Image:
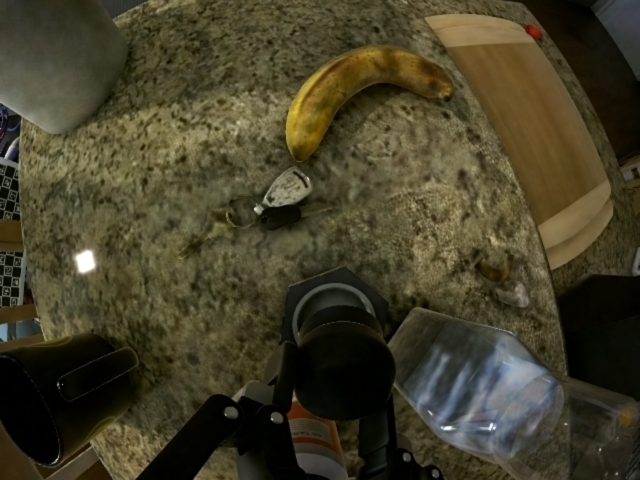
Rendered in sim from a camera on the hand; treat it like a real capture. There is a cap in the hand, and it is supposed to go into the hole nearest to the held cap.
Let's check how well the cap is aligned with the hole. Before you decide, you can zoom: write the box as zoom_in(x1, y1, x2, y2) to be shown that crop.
zoom_in(230, 220, 410, 400)
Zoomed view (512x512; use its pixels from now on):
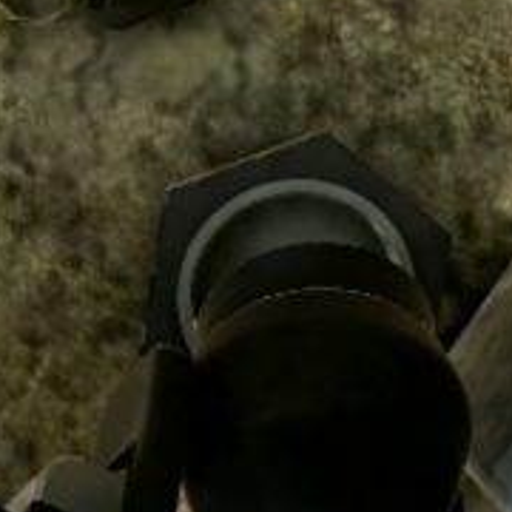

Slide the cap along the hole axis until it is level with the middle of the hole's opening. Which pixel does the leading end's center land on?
(301, 315)

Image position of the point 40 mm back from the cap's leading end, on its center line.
(322, 492)

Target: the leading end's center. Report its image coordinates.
(315, 340)

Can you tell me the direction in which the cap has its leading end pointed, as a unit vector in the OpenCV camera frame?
[0.03, -0.34, 0.94]

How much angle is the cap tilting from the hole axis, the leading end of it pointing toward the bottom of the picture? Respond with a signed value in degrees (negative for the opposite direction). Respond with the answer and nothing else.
-26

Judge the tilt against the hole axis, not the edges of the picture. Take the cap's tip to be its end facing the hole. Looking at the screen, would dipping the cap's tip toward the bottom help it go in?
Yes

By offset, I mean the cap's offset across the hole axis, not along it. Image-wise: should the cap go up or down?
Up

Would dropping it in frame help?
No

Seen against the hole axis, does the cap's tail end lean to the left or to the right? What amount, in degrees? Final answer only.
Left, 5°

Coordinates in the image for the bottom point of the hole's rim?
(297, 400)

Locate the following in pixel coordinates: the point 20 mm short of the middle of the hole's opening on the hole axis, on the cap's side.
(309, 316)

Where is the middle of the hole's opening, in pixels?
(298, 298)
